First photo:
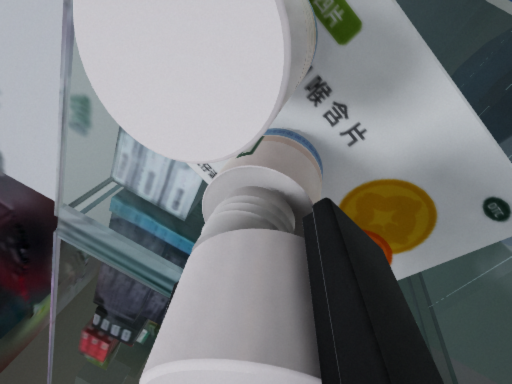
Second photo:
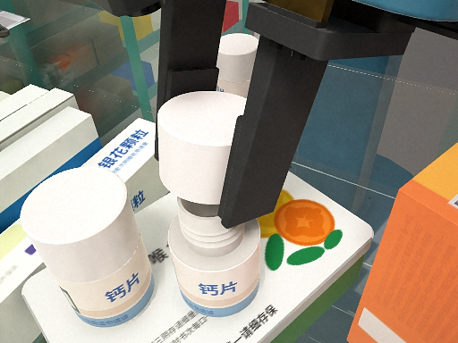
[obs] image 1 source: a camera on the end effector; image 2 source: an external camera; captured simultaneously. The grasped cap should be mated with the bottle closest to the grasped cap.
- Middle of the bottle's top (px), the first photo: (235, 270)
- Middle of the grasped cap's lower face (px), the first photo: (264, 285)
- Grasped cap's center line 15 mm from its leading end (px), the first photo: (257, 348)
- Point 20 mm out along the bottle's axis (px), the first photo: (206, 339)
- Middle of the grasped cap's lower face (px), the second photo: (210, 172)
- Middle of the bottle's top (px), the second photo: (209, 194)
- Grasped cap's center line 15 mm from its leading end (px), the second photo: (211, 140)
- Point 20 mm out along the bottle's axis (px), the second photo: (205, 156)
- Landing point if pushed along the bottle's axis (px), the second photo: (210, 178)
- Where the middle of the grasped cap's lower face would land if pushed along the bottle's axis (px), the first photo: (267, 274)

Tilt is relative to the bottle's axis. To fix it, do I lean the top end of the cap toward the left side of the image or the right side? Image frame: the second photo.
Left side

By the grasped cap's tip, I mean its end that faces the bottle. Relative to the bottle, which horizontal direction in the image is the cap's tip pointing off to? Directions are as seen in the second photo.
Left

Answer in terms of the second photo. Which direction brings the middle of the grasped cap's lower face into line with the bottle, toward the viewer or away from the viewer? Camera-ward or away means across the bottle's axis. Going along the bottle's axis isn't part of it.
Toward

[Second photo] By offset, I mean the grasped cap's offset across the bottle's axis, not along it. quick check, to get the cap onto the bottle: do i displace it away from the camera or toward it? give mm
toward the camera, 8.9 mm

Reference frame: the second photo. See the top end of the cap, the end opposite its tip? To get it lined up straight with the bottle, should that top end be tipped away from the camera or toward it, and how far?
Toward the camera, 6 degrees.

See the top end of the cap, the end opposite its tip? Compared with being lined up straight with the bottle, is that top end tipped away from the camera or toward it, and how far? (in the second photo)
Away from the camera, 6 degrees.
